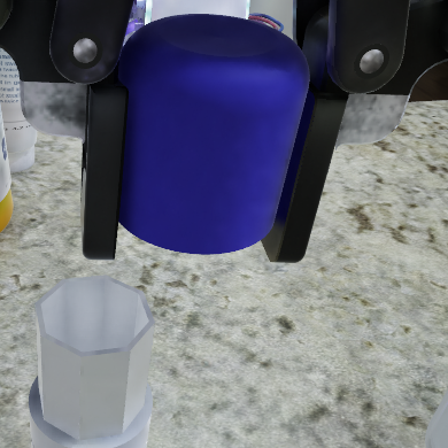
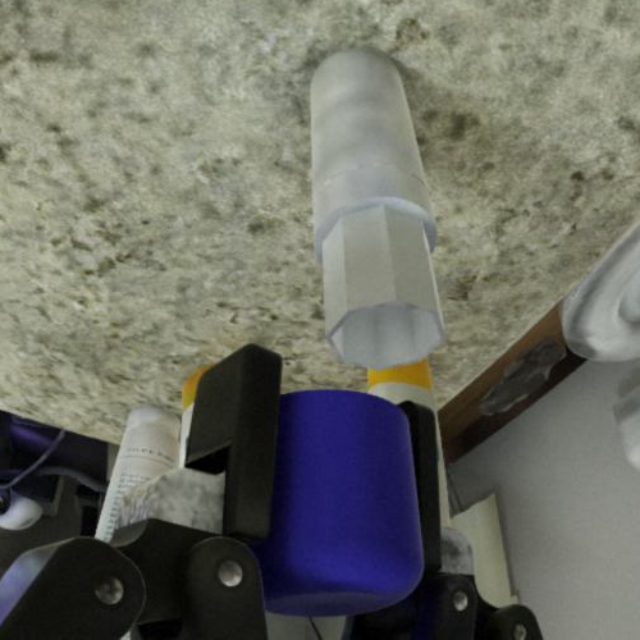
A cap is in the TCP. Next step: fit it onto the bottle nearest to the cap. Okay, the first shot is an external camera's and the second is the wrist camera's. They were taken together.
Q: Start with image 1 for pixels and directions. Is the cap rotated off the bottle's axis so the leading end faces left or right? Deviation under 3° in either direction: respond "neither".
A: neither
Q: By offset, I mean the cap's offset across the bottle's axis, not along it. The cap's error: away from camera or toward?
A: Away from the camera.
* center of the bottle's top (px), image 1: [93, 312]
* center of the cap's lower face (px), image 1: [191, 203]
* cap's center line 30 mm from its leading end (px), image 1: [212, 68]
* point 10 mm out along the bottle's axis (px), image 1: [95, 281]
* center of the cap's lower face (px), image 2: [319, 434]
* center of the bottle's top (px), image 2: [387, 338]
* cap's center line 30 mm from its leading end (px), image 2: [324, 574]
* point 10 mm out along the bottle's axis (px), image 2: [390, 372]
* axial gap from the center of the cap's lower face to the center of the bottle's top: 32.1 mm
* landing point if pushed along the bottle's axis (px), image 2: [319, 312]
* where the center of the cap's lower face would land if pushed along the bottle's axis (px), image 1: [174, 311]
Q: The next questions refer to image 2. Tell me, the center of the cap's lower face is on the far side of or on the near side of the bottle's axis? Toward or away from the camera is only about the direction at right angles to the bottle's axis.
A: near side
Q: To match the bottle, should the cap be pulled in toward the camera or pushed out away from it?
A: Pushed out
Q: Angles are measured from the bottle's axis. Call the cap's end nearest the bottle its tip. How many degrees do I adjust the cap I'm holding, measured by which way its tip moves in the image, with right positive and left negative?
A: 2°
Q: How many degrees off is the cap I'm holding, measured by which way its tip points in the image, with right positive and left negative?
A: -2°
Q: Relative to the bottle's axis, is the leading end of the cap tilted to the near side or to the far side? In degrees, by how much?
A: far side, 1°
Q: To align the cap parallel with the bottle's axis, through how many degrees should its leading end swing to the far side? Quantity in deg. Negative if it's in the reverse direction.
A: -1
